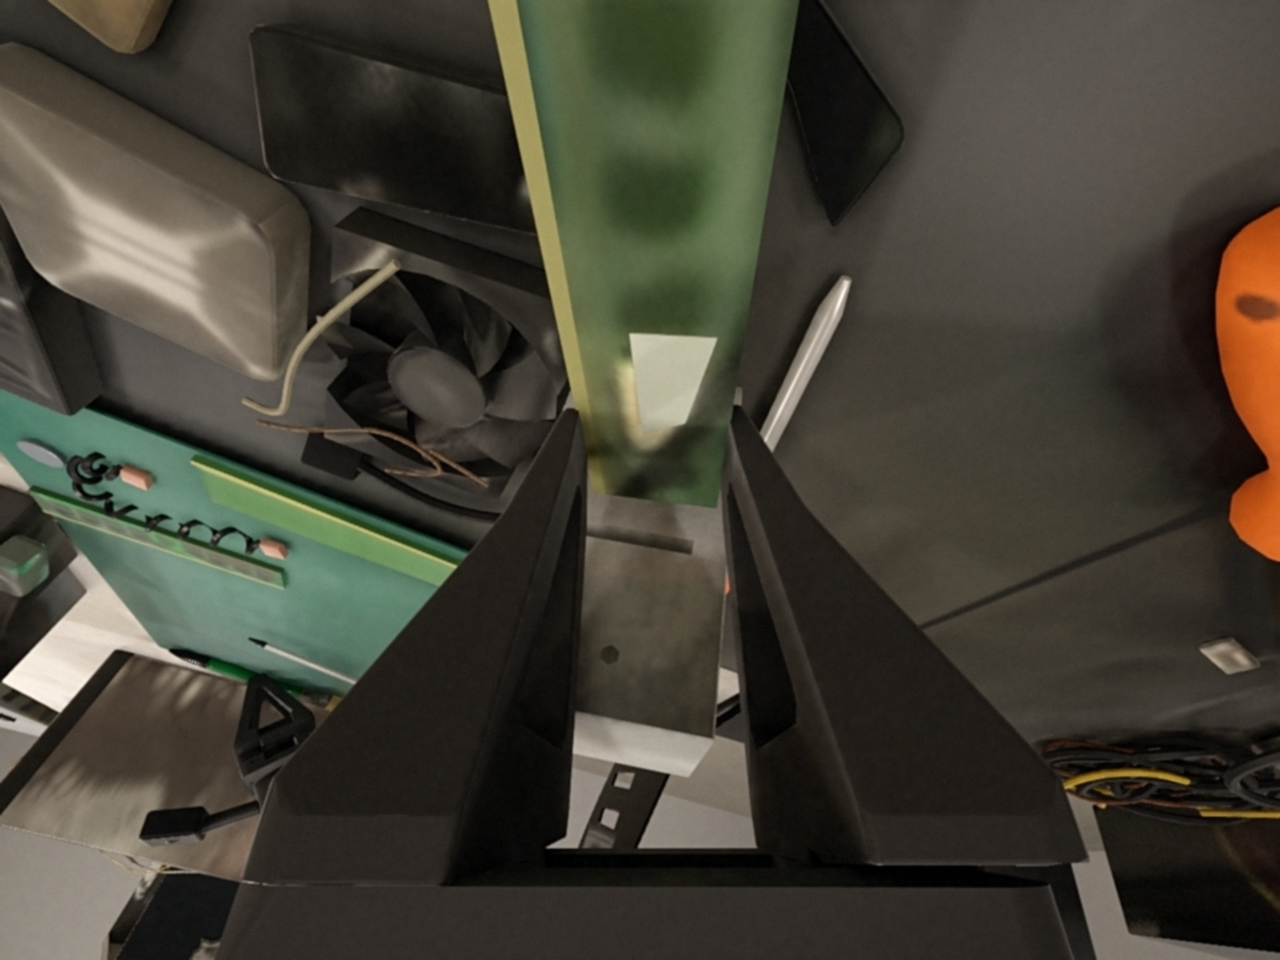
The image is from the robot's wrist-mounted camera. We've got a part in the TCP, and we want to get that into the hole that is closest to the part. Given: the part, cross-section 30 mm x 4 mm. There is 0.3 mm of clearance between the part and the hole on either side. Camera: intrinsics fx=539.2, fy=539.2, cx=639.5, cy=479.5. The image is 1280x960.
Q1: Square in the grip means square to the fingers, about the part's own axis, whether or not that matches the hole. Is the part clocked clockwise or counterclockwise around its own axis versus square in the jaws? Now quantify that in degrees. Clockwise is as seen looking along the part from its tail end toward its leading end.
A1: clockwise, 10°
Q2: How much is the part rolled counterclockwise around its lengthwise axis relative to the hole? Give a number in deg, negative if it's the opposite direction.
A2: 0
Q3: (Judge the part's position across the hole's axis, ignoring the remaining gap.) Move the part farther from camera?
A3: No
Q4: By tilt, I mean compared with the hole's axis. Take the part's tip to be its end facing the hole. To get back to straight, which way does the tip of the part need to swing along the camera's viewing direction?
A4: Toward the camera
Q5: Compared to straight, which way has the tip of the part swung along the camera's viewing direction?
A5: Away from the camera
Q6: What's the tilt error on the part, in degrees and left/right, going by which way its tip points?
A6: 5° right
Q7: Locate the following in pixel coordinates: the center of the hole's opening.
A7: (634, 537)
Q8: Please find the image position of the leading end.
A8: (655, 494)
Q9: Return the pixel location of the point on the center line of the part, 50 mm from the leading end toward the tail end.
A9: (650, 337)
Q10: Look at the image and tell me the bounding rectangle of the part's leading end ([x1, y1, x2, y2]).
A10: [593, 480, 718, 509]
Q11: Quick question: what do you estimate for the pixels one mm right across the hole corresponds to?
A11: 3.8
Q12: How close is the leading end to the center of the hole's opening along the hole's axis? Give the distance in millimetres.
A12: 14.6 mm
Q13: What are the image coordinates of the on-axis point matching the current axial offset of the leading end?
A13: (638, 504)
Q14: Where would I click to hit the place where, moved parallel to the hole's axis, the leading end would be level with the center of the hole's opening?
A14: (650, 527)
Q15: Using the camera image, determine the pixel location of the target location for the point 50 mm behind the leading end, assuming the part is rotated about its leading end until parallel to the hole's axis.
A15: (681, 318)
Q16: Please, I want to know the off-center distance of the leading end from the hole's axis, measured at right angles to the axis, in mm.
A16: 5.3 mm
